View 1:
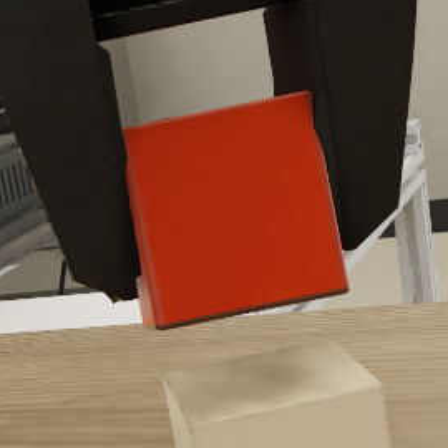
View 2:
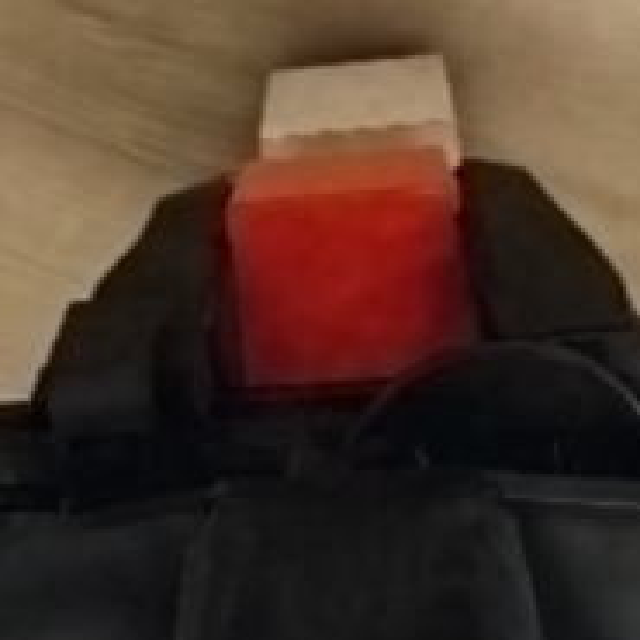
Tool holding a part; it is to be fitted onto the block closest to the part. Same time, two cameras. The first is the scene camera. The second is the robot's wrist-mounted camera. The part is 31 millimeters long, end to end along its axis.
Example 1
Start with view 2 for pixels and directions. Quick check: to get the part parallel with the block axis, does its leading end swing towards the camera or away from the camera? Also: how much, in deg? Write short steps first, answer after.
If it were straight, the part would be seen about 27° from end-on
It's seen about 13° from end-on
Its rear end leans 27 - 13 = 14° towards the camera, so its leading end points away from the camera
Answer: Towards, 14°
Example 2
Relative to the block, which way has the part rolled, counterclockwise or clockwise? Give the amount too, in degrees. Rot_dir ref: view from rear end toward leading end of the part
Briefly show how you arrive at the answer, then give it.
Across its leading end, its midline runs from x=255, y=260 to x=458, y=245
Matched to the block, that would run from x=255, y=261 to x=457, y=243
So it's rolled about 1° clockwise
Answer: Clockwise, 1°
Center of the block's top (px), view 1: x=264, y=377
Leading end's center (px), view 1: x=240, y=313
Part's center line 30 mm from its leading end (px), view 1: x=204, y=128
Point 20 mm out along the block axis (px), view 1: x=246, y=258
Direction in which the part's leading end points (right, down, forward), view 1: [0.20, 0.98, 0.04]
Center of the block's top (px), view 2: x=368, y=216
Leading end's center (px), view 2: x=355, y=252
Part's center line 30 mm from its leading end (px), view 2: x=354, y=312
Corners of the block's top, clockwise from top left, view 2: x=257, y=137, x=456, y=118, x=480, y=296, x=284, y=312
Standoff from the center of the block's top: 11.3 mm
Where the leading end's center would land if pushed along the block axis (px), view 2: x=354, y=216
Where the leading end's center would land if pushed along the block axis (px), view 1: x=251, y=379
